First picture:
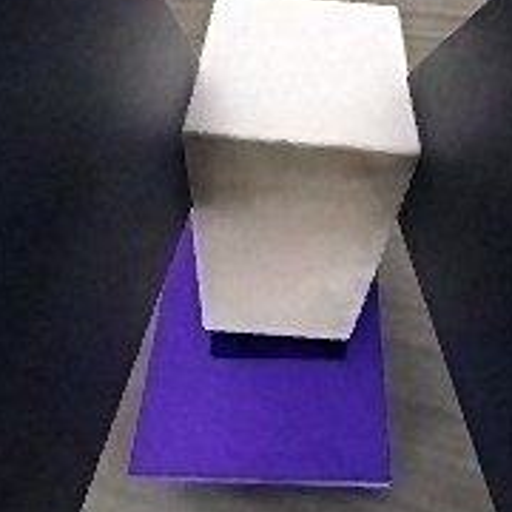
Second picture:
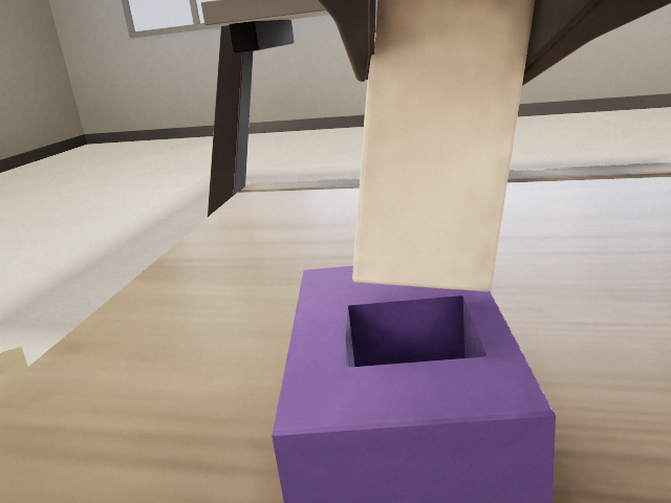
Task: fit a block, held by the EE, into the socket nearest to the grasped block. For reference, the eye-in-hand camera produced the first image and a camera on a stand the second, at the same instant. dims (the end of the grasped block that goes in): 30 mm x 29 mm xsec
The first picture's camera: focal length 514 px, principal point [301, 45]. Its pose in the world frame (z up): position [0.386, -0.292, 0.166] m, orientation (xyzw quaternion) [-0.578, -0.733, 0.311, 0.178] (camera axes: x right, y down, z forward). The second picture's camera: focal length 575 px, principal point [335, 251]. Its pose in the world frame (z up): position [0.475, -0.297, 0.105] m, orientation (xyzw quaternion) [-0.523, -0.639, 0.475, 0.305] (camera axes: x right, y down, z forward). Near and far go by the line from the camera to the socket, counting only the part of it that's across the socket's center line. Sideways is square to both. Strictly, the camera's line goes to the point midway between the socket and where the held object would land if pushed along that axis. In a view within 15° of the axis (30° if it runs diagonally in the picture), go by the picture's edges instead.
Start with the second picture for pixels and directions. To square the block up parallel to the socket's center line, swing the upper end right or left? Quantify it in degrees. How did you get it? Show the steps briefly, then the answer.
Bottom at [415, 270]
50 mm back along its center line: [445, 44]
If it were straight, that would be at [401, 44]
The difference has a component of 45.0 px right
At about 4.92 px/mm, that's 45.0 / 4.92 = 9.1 mm
Its upper end leans asin(9.1 / 50) = 10° that way, so its bottom points left
Final answer: 10° left

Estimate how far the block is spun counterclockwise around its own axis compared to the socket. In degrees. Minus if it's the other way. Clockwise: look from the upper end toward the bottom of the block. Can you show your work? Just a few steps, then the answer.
Across its bottom, its midline runs from [353, 264] to [478, 276]
Matched to the socket, that would run from [353, 265] to [478, 276]
So it's rolled about 1° clockwise
Final answer: -1

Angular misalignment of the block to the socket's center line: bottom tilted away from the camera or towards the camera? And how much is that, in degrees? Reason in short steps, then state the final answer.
If it were straight, the block would be seen about 66° from end-on
It's seen about 74° from end-on
Its upper end leans 74 - 66 = 8° away from the camera, so its bottom points towards the camera
Final answer: 8° towards
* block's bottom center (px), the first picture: [281, 265]
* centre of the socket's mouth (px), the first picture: [280, 287]
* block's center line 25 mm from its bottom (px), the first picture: [291, 204]
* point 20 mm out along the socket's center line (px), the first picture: [268, 257]
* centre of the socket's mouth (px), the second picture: [409, 328]
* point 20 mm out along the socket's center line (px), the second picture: [404, 252]
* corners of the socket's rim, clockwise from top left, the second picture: [346, 305], [462, 295], [488, 356], [345, 367]
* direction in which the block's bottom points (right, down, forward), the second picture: [-0.09, 0.96, 0.26]
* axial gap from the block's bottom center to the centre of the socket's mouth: 15.1 mm
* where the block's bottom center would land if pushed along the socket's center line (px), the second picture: [419, 327]
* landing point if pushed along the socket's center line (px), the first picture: [289, 287]

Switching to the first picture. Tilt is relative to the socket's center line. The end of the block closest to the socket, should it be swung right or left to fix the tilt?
It should be swung right.

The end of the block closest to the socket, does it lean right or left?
It leans left.
